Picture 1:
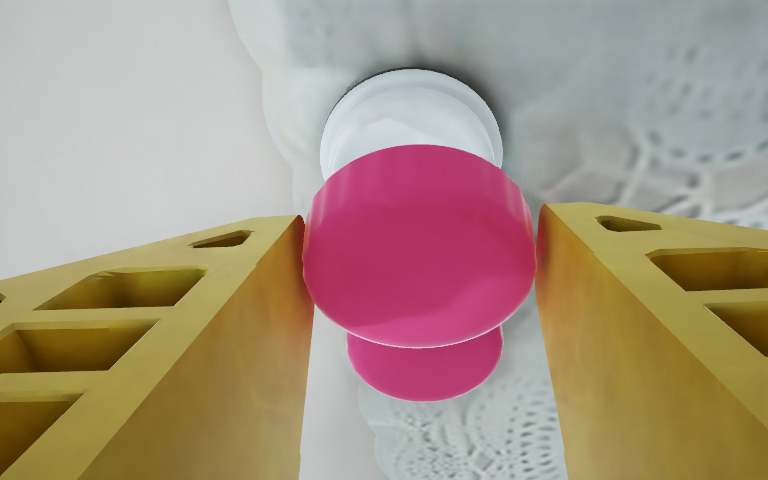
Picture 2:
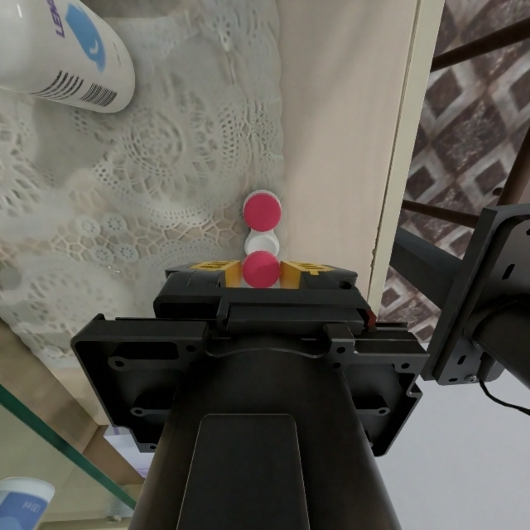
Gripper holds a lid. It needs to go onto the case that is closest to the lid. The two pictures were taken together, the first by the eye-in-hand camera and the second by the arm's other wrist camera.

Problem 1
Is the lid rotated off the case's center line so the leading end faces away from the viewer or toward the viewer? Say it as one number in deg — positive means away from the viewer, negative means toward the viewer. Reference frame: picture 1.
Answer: -8
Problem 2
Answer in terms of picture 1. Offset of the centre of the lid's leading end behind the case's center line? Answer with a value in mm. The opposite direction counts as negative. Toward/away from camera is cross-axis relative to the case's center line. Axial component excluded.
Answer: -5.0
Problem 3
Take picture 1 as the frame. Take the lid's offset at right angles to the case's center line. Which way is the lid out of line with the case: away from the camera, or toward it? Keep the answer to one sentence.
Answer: It is out of line toward the camera.
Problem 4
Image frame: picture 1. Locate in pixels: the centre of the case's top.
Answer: (411, 177)
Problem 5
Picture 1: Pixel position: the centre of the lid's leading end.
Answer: (417, 233)
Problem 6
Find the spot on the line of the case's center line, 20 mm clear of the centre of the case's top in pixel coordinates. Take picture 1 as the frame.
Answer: (413, 254)
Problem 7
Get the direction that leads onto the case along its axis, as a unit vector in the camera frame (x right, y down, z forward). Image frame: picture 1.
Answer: [0.02, -0.59, 0.81]
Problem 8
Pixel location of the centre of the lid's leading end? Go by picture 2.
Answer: (261, 268)
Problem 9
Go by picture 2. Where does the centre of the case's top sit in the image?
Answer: (262, 250)
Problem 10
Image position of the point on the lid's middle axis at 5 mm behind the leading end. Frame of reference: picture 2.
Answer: (261, 270)
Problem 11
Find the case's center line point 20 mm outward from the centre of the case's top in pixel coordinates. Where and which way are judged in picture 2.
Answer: (262, 261)
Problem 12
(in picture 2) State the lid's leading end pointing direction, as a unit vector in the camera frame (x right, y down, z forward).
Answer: [-0.03, -0.35, 0.94]
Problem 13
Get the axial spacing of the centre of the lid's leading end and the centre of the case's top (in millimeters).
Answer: 22.1
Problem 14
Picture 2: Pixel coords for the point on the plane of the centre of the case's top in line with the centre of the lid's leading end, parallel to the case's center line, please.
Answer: (261, 255)
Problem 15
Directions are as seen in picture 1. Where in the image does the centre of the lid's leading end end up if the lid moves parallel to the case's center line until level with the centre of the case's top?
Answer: (414, 149)
